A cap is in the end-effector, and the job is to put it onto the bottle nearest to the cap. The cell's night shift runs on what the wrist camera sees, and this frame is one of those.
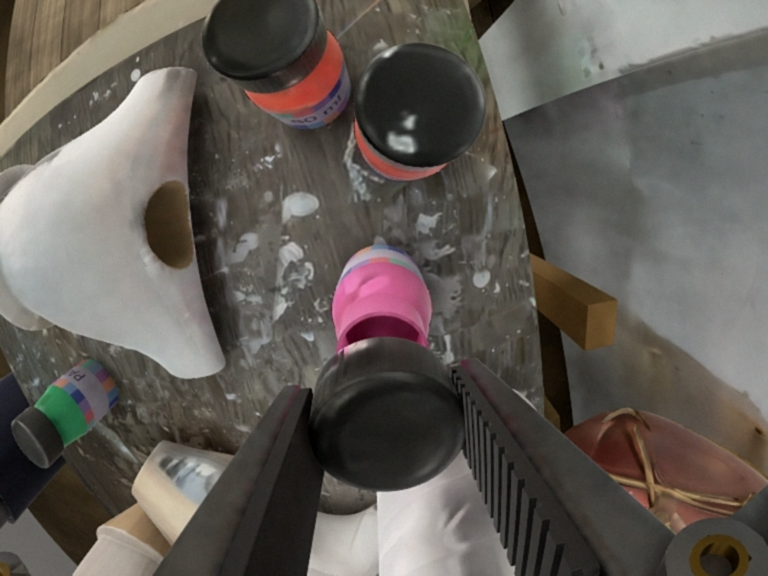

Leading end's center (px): (383, 398)
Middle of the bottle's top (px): (382, 355)
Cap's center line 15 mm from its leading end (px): (388, 435)
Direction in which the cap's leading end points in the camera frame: [-0.07, -0.28, 0.96]
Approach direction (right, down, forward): [-0.01, -0.28, 0.96]
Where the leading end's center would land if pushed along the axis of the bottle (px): (382, 364)
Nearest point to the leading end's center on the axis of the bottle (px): (383, 388)
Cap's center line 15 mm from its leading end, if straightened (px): (384, 435)
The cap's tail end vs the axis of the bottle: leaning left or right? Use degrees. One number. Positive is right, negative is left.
3.1
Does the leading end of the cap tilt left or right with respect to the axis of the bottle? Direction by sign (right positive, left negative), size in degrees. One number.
-3.1
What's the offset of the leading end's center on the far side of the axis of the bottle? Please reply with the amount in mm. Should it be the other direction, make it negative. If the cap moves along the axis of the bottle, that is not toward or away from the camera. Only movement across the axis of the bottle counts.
3
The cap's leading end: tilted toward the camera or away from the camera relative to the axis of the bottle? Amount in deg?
Toward, 0.2°
